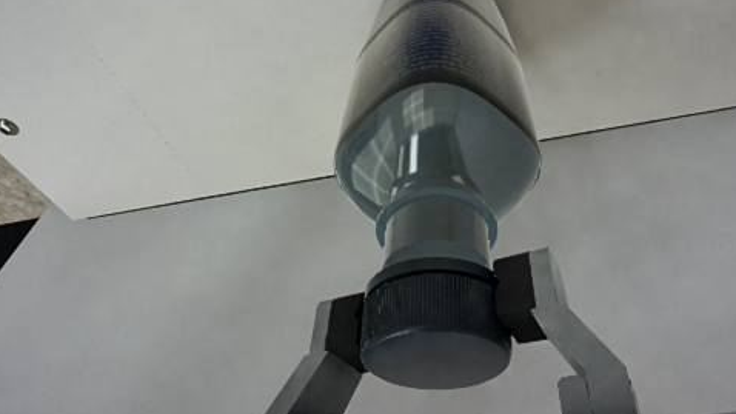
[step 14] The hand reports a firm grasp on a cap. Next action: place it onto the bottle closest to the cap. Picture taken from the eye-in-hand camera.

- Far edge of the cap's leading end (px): (436, 329)
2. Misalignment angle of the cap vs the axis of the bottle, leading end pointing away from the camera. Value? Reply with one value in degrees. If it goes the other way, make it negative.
-4
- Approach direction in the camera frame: [0.00, -0.72, 0.70]
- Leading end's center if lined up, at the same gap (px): (436, 307)
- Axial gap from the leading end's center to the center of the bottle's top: 11.0 mm
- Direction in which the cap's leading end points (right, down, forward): [0.00, -0.77, 0.64]
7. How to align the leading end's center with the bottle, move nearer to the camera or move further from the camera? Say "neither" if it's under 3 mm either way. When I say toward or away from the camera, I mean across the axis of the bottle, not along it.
Further
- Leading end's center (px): (436, 297)
